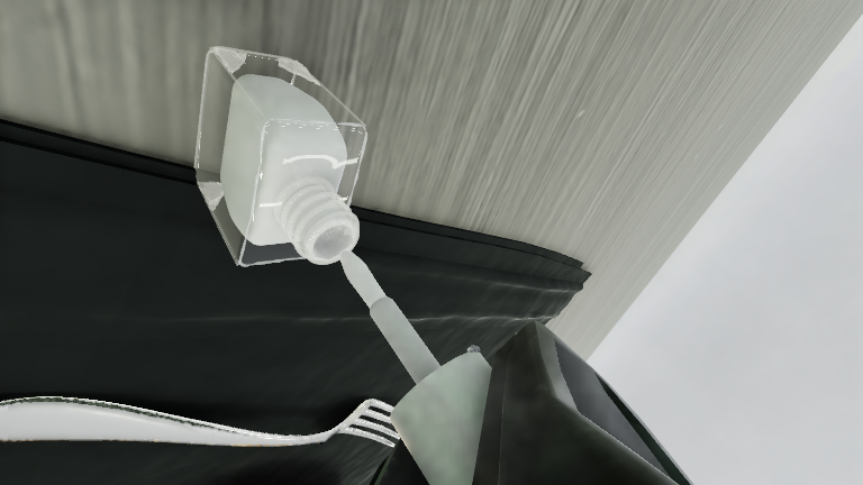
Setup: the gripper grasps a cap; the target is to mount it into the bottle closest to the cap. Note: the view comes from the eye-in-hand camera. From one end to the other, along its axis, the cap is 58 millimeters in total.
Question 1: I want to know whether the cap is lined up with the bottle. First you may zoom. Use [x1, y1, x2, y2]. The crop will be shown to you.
[250, 190, 490, 430]
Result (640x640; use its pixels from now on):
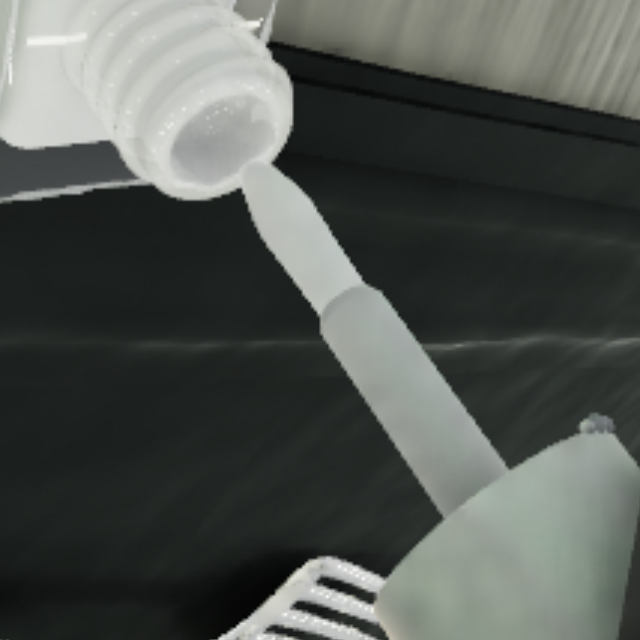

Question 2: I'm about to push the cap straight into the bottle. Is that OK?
No. Tilt the cap's back end 6 degrees to the near side, pivoting on its leading end. Then slide it straight in.

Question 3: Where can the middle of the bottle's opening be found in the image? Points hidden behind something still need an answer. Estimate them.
(225, 142)

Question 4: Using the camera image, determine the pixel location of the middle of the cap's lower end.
(252, 170)

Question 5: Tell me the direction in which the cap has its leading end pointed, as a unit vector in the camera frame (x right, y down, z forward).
[-0.57, -0.69, 0.44]

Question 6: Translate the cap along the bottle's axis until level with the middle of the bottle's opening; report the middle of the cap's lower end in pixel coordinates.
(231, 141)
